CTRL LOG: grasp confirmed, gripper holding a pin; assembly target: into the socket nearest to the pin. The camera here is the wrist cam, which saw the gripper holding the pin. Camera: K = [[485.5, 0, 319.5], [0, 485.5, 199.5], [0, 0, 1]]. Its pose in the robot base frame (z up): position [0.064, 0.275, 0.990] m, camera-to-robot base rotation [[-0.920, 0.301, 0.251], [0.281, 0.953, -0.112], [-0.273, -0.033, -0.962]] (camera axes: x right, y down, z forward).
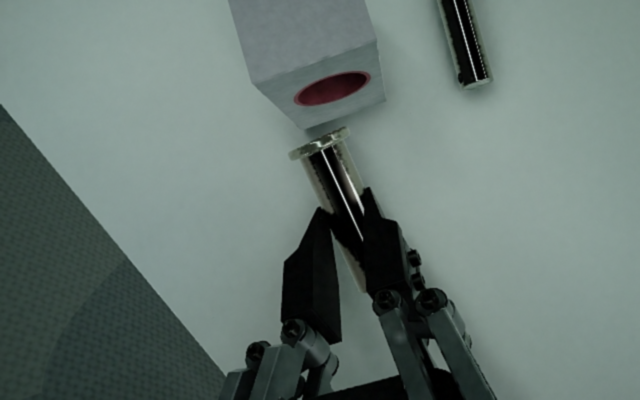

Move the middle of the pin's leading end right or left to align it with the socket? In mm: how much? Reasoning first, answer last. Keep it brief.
Leading end at [316, 138], socket at [332, 89]
Gap along the axis ≈ 13.5 mm
Pushed straight in, it lands at [307, 107]
Its miss has a component of 29.0 px left
Scale that way ≈ 2.57 px/mm
Offset = 29.0 / 2.57 = 11.3 mm
Answer: right, 11.3 mm
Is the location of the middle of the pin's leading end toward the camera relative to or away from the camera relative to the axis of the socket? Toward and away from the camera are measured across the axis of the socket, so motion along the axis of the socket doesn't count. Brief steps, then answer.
Leading end at [316, 138], socket at [332, 89]
Gap along the axis ≈ 13.5 mm
Pushed straight in, it lands at [307, 107]
Its miss has a component of 9.7 px away from the camera
Scale that way ≈ 0.8 px/mm
Offset = 9.7 / 0.8 = 12.1 mm
Answer: away
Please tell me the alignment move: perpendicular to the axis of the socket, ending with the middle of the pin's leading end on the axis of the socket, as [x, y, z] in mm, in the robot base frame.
[-13.5, 0.0, 9.7]
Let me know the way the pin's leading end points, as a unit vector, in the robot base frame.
[0.08, -0.96, 0.26]
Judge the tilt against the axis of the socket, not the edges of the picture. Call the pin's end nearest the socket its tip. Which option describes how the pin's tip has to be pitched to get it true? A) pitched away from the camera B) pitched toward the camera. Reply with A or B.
A
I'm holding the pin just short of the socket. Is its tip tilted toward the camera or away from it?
Toward the camera.
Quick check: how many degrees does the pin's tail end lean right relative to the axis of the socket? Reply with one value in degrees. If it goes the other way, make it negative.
7
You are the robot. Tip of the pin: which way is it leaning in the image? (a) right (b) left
b
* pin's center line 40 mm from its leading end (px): [356, 228]
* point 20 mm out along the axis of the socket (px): [347, 139]
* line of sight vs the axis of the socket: 72 degrees
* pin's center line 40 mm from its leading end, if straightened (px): [345, 234]
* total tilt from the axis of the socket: 16 degrees
